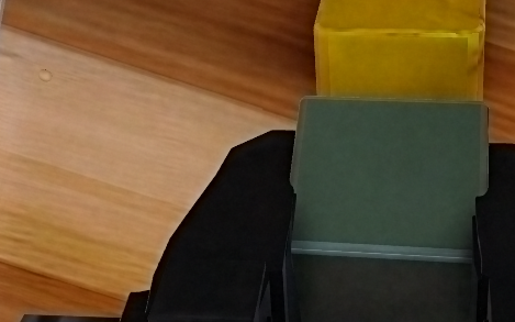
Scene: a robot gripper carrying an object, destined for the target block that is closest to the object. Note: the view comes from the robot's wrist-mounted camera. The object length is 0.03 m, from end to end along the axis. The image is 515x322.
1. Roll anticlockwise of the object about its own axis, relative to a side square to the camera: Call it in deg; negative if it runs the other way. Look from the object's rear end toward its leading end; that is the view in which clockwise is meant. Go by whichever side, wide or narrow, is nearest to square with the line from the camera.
+2.5

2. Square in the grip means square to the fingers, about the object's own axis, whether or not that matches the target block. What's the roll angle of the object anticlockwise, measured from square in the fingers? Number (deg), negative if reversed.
-1.0

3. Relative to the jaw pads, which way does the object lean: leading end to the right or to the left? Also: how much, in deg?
right, 1.2°

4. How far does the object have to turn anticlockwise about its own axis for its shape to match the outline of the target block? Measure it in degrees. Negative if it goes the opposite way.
+2.0

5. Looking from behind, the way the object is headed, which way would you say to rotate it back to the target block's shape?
Counterclockwise.

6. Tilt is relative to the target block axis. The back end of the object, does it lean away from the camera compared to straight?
Yes

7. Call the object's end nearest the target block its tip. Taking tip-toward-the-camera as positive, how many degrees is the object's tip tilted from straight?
17.6 degrees

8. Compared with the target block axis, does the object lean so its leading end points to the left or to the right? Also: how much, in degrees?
left, 2.4°

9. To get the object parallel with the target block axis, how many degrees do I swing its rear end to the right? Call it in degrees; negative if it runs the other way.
-2.4

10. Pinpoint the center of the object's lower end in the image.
[393, 153]

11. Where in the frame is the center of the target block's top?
[398, 106]

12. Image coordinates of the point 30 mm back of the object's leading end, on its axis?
[382, 308]

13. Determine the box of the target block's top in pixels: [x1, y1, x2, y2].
[314, 29, 482, 179]

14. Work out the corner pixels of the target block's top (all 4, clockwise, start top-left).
[314, 29], [482, 31], [477, 179], [322, 174]

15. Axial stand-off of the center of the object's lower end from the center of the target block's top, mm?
14.8 mm

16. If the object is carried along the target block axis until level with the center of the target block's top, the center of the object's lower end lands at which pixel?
[399, 107]

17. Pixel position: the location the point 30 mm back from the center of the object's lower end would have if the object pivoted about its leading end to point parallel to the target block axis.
[379, 265]
